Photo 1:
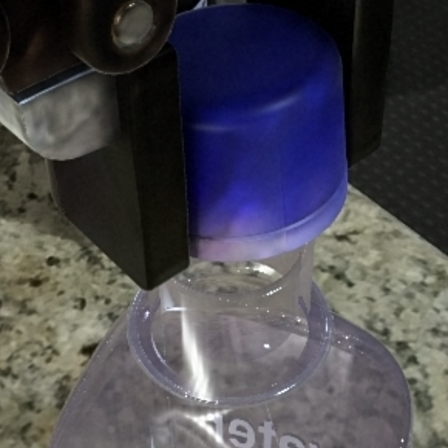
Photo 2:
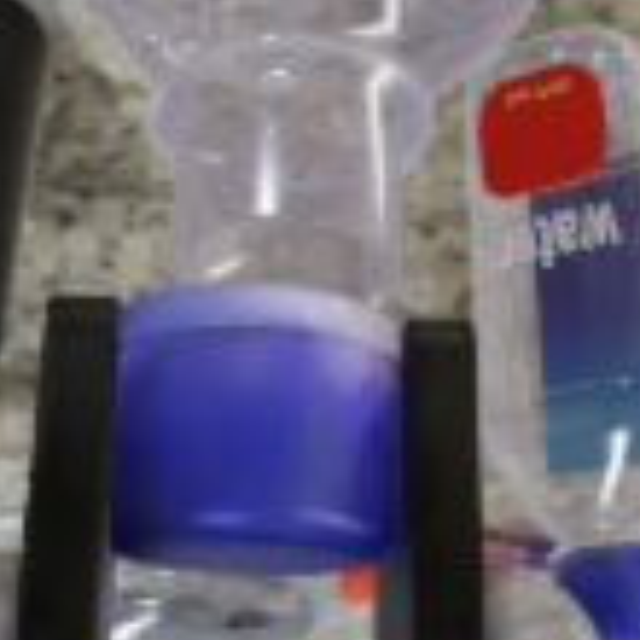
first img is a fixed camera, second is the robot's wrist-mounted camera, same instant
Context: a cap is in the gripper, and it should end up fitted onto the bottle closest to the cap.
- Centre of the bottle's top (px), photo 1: [228, 237]
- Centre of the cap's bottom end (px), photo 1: [239, 189]
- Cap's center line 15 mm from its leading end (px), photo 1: [230, 104]
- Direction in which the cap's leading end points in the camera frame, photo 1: [0.15, 0.78, 0.61]
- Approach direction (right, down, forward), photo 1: [0.07, 0.74, 0.67]
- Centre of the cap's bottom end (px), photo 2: [253, 336]
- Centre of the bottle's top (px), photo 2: [284, 273]
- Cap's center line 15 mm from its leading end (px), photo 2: [248, 477]
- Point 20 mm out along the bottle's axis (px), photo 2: [277, 451]
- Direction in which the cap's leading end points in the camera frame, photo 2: [0.03, -0.92, 0.38]
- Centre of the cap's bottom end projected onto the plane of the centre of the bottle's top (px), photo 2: [257, 275]
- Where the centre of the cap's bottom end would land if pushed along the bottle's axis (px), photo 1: [239, 225]
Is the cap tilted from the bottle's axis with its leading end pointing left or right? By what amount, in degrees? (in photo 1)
5° right
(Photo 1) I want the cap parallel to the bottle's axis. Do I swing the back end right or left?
Right
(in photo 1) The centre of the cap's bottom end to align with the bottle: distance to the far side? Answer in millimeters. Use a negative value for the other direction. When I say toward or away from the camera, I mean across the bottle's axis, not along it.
-2.5
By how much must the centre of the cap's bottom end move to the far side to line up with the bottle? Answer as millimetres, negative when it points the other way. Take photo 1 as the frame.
-2.5
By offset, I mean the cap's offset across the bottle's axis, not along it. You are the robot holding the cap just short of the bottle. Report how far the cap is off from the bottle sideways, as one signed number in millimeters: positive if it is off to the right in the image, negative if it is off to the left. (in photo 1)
+1.7 mm
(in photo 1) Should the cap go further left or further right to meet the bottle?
left
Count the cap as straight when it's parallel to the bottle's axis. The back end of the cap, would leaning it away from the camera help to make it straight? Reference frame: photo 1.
No
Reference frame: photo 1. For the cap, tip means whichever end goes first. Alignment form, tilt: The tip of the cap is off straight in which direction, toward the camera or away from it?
The tip is off straight by 4° toward the camera.
